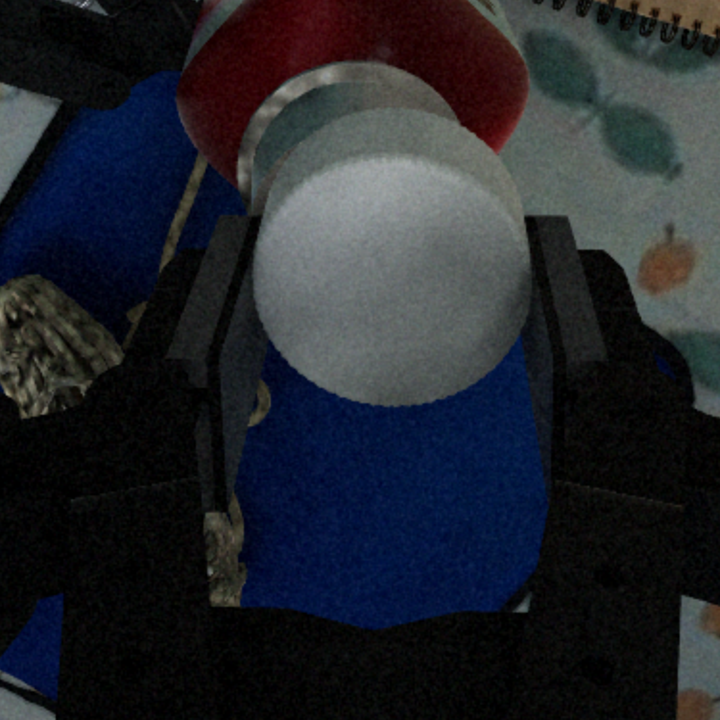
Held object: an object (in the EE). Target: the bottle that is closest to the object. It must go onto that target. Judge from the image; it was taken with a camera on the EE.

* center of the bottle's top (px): (355, 222)
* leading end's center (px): (393, 227)
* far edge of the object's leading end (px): (397, 342)
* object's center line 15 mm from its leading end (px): (391, 281)
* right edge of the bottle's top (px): (459, 217)
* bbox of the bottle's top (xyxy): [250, 127, 457, 313]
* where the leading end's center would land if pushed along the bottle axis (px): (393, 221)
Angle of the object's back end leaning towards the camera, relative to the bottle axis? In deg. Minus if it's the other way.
1.5
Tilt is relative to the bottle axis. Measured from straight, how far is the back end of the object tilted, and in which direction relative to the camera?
1.5°, toward the camera
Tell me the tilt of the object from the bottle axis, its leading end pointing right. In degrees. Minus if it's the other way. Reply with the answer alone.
3.4
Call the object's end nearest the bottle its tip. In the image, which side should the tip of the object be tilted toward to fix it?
Left
